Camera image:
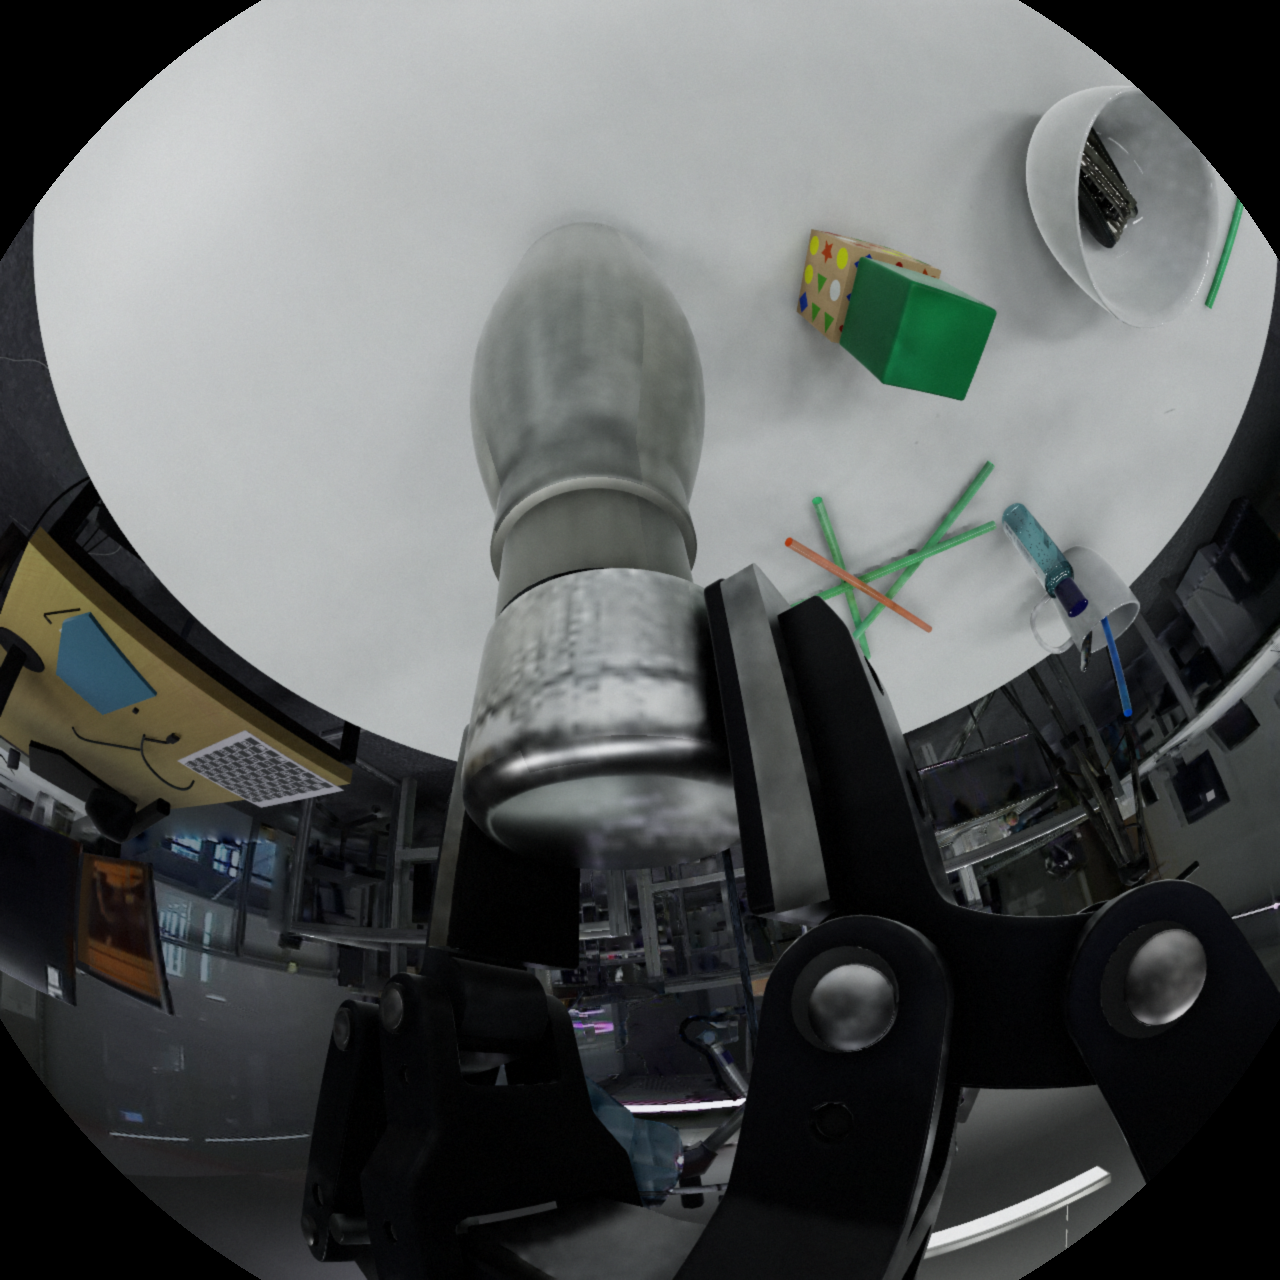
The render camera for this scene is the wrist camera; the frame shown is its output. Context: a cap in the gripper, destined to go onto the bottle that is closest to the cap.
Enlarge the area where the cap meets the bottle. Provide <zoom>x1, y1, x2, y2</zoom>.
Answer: <zoom>370, 470, 860, 960</zoom>
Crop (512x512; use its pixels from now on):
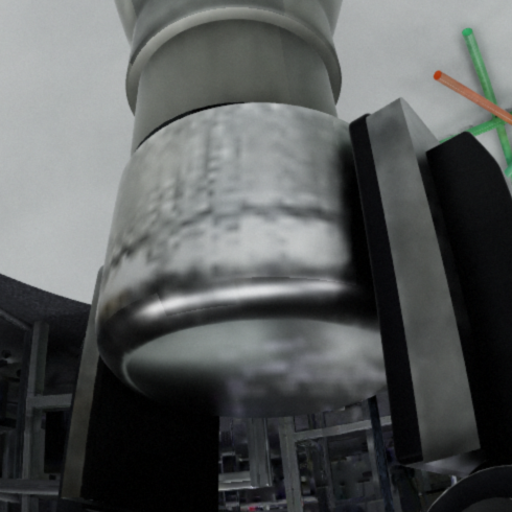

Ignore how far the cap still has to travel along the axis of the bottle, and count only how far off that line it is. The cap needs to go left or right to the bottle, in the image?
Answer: Left

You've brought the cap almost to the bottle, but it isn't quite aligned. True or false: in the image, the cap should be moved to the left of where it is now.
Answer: True

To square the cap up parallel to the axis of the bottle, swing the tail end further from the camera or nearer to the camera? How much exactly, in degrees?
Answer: Further, 4 degrees

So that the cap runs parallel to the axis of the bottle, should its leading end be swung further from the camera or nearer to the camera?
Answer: Nearer

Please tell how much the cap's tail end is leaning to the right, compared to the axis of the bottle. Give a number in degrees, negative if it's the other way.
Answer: -3
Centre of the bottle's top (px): (239, 182)
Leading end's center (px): (258, 202)
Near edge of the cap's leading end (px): (253, 94)
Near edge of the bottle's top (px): (231, 101)
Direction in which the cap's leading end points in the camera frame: [-0.04, -0.74, 0.67]
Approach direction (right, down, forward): [-0.10, -0.79, 0.61]
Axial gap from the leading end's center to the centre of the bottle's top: 3.7 mm
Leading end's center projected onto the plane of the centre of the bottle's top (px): (256, 182)
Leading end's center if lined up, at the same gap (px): (240, 202)
